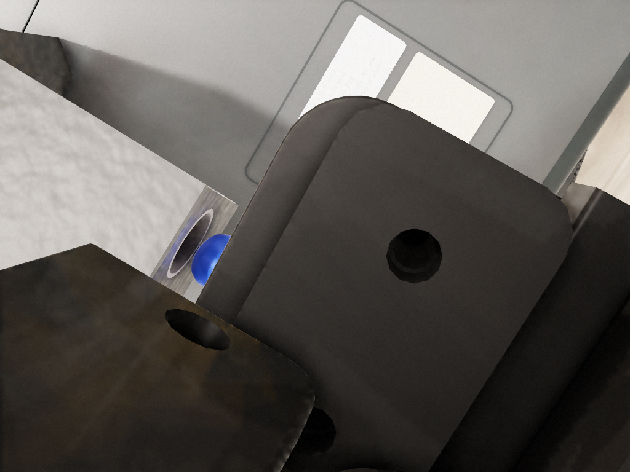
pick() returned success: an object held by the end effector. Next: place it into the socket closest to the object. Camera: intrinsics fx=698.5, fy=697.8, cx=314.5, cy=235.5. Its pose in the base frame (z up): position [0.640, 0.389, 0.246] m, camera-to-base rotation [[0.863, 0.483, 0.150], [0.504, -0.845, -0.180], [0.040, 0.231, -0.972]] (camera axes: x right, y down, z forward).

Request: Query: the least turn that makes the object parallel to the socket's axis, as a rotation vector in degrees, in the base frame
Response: [0, 21, -1]
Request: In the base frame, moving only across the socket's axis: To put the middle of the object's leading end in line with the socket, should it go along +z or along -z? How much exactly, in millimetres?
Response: 7 mm +z
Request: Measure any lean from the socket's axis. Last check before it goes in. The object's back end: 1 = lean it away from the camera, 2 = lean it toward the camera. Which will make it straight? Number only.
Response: 1
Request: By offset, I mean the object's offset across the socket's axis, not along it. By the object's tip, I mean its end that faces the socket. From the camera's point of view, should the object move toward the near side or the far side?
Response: Toward the near side.
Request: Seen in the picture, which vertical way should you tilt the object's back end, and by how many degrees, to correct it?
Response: Up, 4.4°
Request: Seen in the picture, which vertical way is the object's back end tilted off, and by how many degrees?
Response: Down, 4.4°
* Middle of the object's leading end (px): (208, 254)
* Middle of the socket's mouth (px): (190, 243)
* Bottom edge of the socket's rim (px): (171, 274)
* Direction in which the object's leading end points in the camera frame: [-0.76, -0.51, 0.41]
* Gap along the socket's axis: 3 mm
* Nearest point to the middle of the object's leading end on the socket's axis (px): (202, 250)
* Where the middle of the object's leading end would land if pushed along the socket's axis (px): (197, 247)
